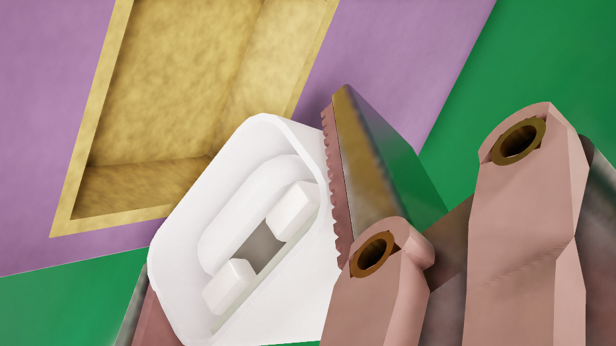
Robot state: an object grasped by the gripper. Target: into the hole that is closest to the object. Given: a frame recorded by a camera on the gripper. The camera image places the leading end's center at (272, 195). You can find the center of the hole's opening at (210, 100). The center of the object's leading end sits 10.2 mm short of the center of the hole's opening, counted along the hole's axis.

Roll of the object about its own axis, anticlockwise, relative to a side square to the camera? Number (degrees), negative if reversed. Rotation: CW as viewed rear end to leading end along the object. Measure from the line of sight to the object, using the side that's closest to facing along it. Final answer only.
+28
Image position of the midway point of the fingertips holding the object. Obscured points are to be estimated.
(273, 209)
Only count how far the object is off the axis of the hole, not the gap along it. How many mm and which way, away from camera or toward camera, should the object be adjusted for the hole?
23.7 mm toward the camera.
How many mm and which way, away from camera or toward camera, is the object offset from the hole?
23.7 mm away from the camera.
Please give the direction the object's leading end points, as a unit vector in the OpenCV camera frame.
[-0.49, -0.70, 0.52]
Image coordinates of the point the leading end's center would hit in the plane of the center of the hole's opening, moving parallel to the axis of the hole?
(240, 170)
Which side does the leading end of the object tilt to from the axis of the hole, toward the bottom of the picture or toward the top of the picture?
Up
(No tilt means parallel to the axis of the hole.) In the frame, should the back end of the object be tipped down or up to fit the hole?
up
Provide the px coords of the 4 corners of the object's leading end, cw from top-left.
(251, 109), (382, 151), (287, 256), (145, 245)
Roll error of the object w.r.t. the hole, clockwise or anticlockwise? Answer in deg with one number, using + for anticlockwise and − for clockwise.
-9
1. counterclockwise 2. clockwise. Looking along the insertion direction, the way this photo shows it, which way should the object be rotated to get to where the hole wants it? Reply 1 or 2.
1
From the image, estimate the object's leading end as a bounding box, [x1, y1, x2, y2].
[145, 109, 382, 256]
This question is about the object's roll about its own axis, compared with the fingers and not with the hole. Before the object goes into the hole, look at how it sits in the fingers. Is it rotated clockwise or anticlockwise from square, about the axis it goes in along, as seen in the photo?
It's rotated anticlockwise from square.
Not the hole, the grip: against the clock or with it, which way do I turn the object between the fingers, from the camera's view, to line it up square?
with
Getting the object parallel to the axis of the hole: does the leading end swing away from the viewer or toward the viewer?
Toward
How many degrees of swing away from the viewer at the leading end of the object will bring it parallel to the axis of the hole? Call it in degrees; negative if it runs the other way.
-4
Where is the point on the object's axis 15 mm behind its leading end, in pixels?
(307, 246)
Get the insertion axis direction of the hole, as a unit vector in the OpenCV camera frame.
[-0.70, -0.53, 0.49]
